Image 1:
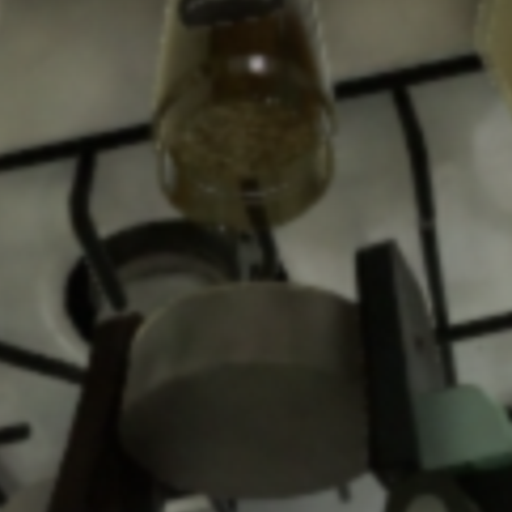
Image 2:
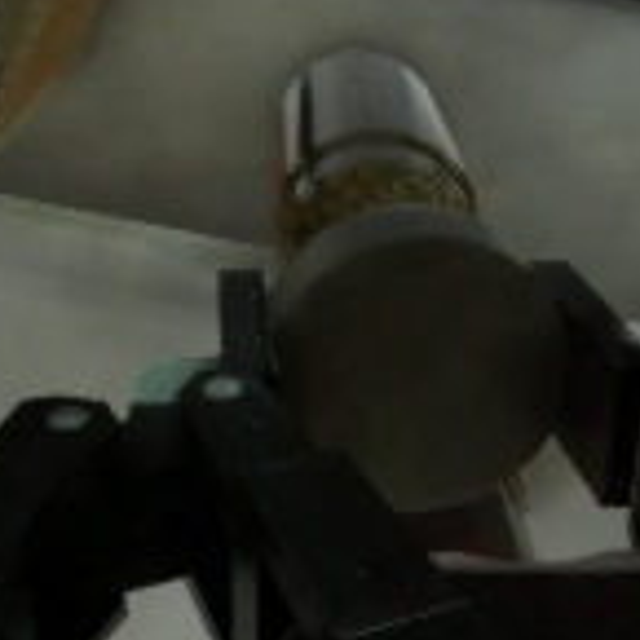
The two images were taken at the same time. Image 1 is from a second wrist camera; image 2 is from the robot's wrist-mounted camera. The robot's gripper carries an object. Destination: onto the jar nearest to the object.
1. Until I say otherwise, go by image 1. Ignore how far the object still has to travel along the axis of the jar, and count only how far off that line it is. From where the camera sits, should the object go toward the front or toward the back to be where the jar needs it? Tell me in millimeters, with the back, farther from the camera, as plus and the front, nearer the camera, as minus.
-4 mm
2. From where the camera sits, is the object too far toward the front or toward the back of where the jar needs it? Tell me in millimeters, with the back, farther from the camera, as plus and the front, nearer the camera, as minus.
+4 mm
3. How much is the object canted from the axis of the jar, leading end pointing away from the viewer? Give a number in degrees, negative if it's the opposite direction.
-5.2
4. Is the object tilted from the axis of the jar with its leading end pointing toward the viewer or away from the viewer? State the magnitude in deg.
toward, 5.2°
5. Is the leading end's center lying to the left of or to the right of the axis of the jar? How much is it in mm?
right, 2 mm
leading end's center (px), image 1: [263, 359]
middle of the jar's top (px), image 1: [247, 169]
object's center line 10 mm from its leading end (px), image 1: [261, 418]
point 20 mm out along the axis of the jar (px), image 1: [249, 237]
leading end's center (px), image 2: [400, 339]
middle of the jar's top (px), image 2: [378, 250]
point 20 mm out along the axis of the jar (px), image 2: [386, 296]
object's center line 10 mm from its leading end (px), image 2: [414, 369]
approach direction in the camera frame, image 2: [0.11, -0.33, 0.94]
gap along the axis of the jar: 44 mm
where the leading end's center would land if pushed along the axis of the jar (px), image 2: [379, 228]
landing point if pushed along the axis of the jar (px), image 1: [255, 184]
